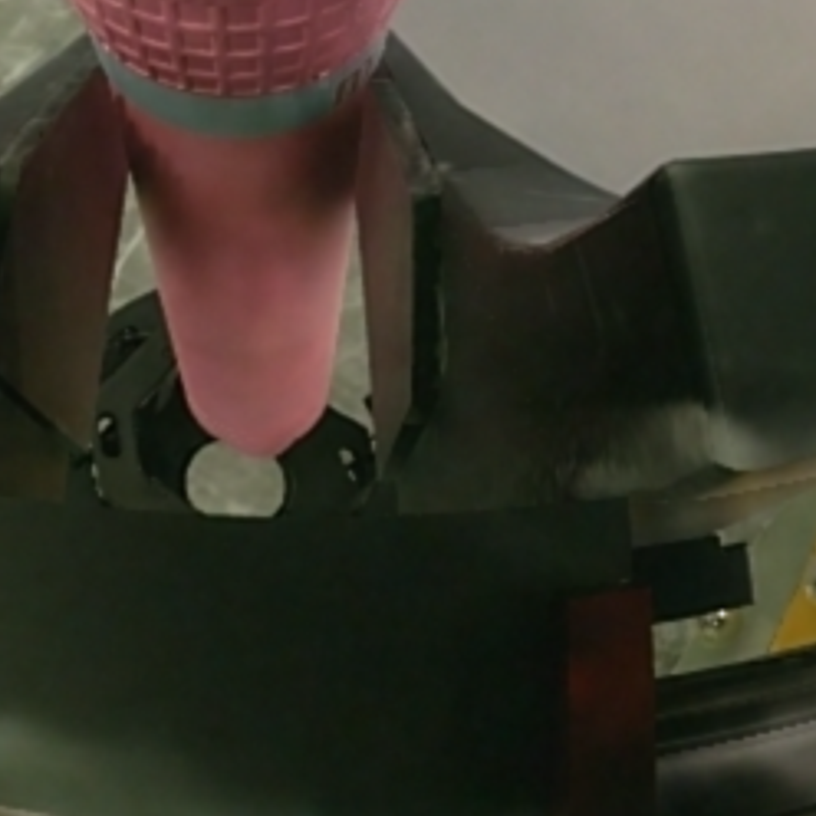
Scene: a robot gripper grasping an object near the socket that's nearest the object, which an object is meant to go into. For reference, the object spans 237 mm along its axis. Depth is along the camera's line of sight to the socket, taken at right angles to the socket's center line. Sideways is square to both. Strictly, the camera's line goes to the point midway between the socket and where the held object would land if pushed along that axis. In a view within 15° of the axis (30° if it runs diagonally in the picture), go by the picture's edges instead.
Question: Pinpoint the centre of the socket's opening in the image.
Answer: (236, 480)

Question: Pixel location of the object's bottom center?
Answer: (259, 430)

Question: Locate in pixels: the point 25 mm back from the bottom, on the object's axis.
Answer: (258, 400)

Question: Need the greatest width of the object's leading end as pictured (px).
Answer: 66 px

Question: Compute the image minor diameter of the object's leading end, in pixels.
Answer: 58 px

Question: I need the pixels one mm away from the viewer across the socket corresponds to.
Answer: 3.3

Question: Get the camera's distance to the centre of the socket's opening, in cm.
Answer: 29.7 cm

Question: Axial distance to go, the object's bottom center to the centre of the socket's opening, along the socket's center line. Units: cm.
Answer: Unclear from this far: probably 0.20 to 3.30 cm. A closer look would settle it.

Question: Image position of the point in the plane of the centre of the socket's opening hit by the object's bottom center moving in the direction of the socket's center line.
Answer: (241, 457)

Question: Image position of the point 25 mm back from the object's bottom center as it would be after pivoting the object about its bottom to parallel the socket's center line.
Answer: (280, 400)

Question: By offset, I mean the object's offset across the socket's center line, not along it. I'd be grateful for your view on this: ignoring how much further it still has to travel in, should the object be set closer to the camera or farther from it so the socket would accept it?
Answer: closer

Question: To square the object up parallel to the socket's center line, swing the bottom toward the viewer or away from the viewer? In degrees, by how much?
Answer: Toward, 6.6°

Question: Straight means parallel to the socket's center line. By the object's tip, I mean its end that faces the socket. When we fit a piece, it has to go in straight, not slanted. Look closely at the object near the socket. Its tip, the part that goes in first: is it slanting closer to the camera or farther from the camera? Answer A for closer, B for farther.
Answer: B

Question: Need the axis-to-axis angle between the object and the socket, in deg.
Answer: 11.9°
